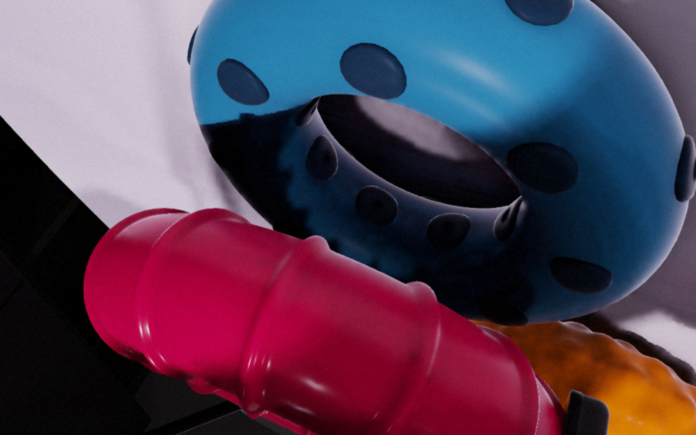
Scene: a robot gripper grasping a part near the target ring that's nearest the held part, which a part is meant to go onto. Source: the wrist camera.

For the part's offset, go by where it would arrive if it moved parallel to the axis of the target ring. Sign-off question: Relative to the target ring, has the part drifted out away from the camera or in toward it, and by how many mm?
Out away from the camera, 20.4 mm
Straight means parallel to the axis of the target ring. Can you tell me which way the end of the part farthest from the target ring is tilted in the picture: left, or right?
Right
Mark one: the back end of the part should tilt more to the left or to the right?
left
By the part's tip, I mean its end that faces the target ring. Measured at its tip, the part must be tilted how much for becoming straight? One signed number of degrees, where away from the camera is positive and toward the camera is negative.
+7°
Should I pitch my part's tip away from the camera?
Yes.
